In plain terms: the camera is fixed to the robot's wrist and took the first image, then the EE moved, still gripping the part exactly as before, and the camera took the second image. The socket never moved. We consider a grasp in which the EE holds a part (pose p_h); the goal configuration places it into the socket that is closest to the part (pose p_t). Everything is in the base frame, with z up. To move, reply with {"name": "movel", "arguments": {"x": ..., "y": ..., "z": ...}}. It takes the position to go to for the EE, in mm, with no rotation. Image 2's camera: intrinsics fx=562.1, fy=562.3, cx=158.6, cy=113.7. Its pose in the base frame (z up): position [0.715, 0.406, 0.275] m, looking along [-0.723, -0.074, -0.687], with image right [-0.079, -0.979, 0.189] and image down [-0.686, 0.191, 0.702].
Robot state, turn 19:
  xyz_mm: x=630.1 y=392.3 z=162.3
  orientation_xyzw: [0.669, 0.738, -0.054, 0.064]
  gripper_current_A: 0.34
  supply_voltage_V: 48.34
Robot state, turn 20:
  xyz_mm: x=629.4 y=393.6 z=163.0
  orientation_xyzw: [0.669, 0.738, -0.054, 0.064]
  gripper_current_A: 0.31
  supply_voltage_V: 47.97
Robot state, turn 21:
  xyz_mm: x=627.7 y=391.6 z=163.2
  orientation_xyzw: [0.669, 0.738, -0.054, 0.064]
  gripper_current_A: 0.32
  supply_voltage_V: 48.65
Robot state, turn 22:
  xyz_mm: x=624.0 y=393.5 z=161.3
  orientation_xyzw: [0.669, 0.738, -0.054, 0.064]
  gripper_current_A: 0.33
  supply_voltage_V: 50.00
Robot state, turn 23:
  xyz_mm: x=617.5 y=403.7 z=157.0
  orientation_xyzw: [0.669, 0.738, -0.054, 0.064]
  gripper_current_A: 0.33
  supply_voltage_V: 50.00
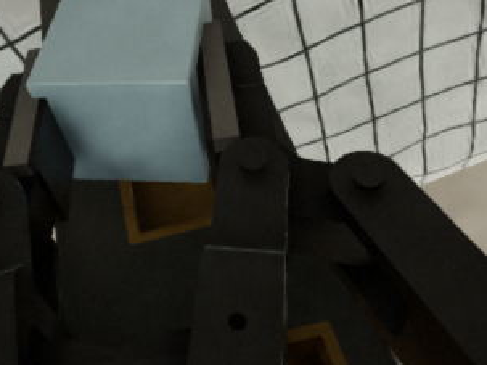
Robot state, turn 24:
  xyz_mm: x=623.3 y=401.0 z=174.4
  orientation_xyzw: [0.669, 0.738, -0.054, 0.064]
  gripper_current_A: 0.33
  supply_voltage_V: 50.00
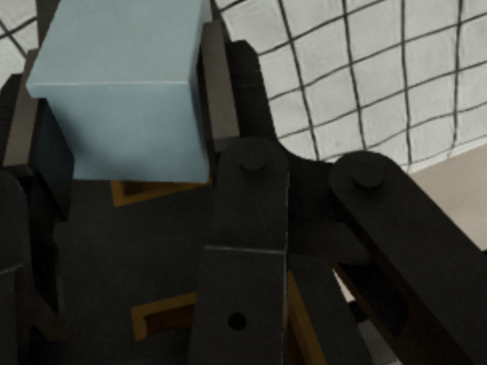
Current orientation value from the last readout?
[0.669, 0.738, -0.054, 0.064]
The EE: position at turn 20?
x=629.4 y=393.6 z=163.0
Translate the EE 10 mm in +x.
{"name": "movel", "arguments": {"x": 633.3, "y": 401.0, "z": 174.4}}
